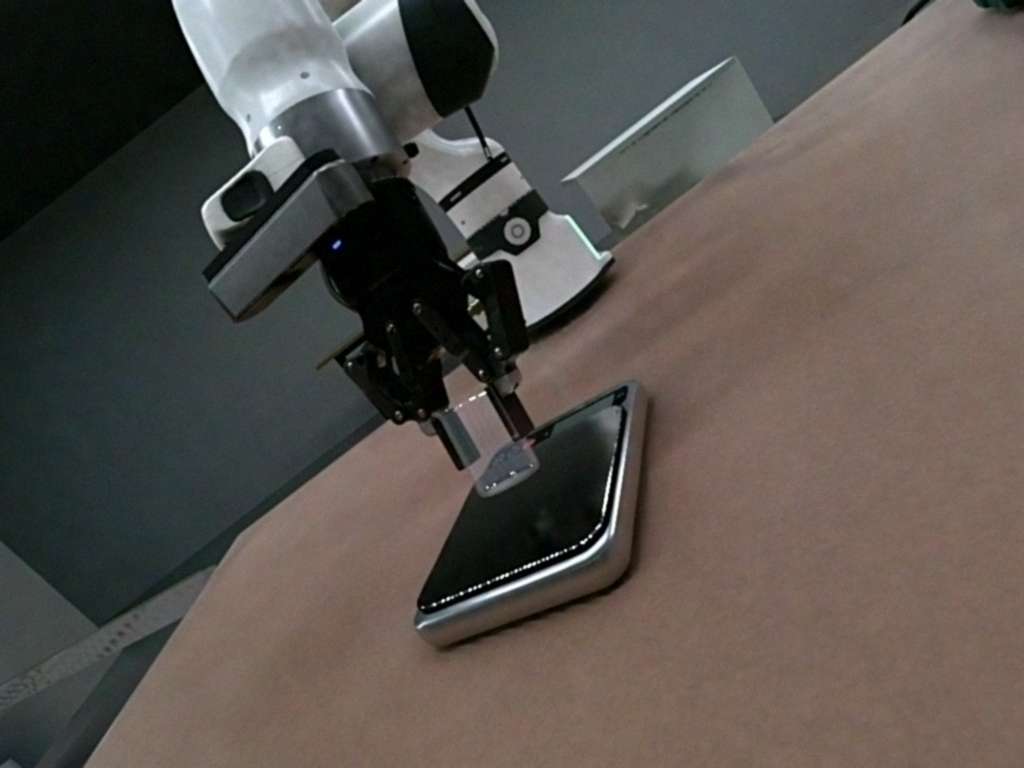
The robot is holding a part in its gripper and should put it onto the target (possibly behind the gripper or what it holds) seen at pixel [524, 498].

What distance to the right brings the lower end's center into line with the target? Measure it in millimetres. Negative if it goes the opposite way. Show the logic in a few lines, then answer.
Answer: Lower end at (511,482), target at (524,498)
Gap along the axis ≈ 14.0 mm
Pushed straight on, it lands at (524,498)
Its miss has a component of 0.7 px to the left
Scale that way ≈ 1.55 px/mm
Offset = 0.7 / 1.55 = 0.5 mm
Answer: 0.5

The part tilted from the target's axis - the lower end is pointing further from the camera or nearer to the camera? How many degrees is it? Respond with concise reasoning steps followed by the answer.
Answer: If it were straight, the part would be seen about 69° from end-on
It's seen about 83° from end-on
Its top leans 83 - 69 = 14° further from the camera, so its lower end points nearer to the camera
Answer: Nearer, 14 degrees

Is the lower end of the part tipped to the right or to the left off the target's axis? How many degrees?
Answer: Left, 12 degrees

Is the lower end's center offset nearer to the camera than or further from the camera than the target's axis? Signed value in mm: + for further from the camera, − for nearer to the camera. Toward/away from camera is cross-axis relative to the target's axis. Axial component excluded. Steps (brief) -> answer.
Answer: Lower end at (511,482), target at (524,498)
Gap along the axis ≈ 14.0 mm
Pushed straight on, it lands at (524,498)
Its miss has a component of 0.6 px further from the camera
Scale that way ≈ 0.61 px/mm
Offset = 0.6 / 0.61 = 1.0 mm
Answer: 1.0

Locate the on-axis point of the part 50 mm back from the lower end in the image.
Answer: (475,413)

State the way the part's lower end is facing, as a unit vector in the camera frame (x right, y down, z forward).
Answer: [0.46, 0.89, -0.02]

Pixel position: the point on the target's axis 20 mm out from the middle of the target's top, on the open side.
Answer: (506,476)

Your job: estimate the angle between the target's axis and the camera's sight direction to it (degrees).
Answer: 67 degrees

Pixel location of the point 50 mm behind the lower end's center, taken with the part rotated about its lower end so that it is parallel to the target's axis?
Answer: (463,424)
